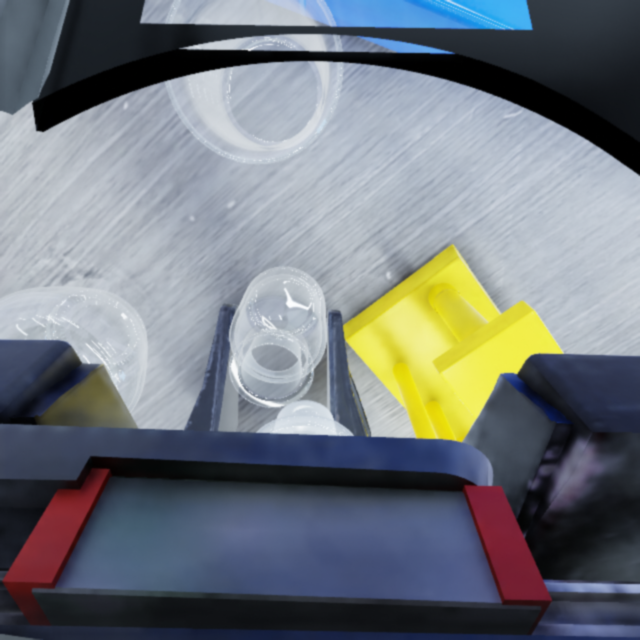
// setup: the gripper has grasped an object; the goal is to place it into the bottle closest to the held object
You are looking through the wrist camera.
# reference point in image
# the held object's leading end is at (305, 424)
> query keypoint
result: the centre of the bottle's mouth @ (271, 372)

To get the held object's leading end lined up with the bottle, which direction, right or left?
left
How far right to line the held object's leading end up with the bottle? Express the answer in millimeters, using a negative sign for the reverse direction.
-14.9
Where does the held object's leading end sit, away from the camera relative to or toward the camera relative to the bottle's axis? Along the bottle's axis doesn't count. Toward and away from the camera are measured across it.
away
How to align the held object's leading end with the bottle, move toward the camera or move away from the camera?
toward
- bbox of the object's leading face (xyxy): [275, 399, 334, 447]
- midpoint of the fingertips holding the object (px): (304, 439)
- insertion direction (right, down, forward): [-0.01, -0.37, 0.93]
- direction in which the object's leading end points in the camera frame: [-0.01, -0.41, 0.91]
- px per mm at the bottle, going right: 2.6
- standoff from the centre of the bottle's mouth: 15.7 mm
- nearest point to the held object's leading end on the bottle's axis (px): (266, 394)
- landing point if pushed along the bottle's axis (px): (306, 400)
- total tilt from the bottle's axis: 3°
